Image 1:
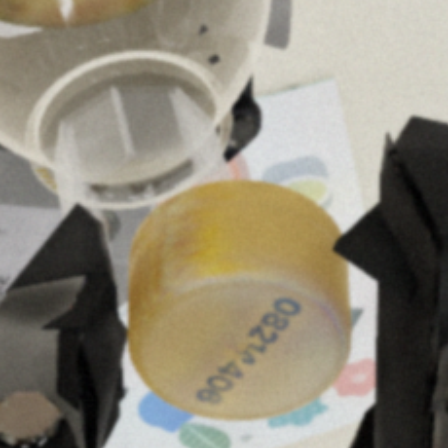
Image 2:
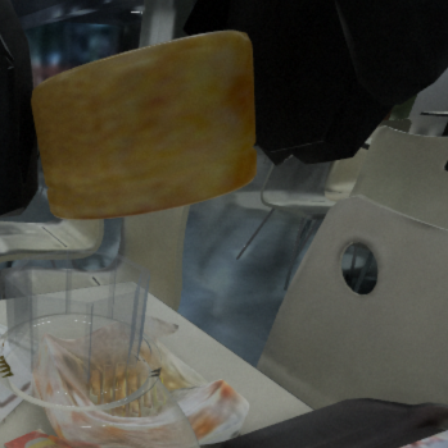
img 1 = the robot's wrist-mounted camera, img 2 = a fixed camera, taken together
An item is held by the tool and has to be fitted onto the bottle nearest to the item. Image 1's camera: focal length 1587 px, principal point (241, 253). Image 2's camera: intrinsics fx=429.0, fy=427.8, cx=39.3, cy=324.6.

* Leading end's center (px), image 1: (238, 259)
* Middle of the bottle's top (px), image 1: (149, 211)
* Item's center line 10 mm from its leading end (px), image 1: (239, 312)
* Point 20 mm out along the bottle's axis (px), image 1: (179, 320)
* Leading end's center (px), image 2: (147, 193)
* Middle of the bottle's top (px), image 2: (78, 273)
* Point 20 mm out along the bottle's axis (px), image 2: (83, 140)
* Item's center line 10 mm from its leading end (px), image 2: (139, 120)
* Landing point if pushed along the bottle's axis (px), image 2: (137, 272)
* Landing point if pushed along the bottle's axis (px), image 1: (217, 192)
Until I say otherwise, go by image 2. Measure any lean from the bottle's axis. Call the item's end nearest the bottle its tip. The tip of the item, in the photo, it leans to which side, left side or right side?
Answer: right
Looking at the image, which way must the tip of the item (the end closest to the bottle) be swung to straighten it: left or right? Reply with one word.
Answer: left
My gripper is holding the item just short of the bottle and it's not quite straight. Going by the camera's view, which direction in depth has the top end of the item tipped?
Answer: Away from the camera
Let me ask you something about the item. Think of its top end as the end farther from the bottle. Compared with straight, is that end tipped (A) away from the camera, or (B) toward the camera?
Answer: A
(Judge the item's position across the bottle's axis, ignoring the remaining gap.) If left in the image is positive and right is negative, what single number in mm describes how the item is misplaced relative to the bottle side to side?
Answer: -10 mm
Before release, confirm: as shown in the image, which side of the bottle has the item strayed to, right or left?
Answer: Right
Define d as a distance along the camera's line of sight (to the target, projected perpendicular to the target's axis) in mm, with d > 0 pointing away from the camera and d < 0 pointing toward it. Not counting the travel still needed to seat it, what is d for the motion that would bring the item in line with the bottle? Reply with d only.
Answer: -2
